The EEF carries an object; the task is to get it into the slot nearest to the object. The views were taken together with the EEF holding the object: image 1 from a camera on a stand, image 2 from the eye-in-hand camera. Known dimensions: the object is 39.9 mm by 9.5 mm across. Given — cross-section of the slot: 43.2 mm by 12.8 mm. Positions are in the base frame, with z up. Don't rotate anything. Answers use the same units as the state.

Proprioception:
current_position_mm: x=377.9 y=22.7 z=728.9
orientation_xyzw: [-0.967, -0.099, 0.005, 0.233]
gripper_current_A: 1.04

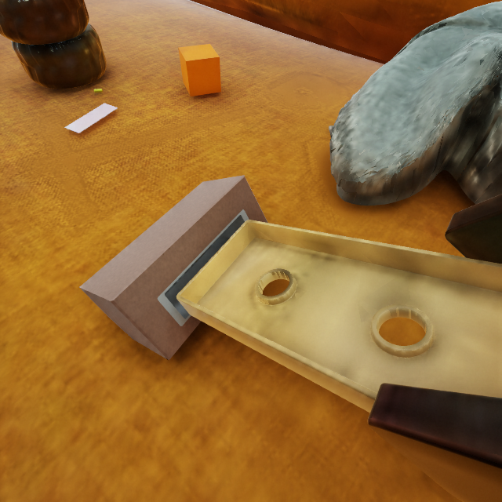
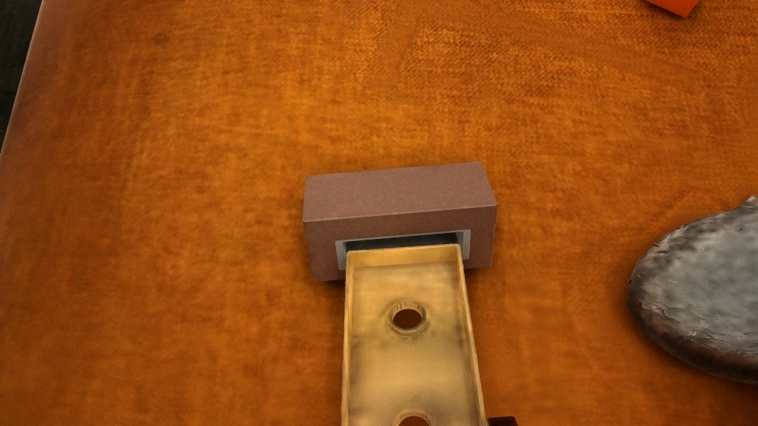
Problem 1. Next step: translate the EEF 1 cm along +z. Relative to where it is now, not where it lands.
x=0.0 y=0.0 z=10.0
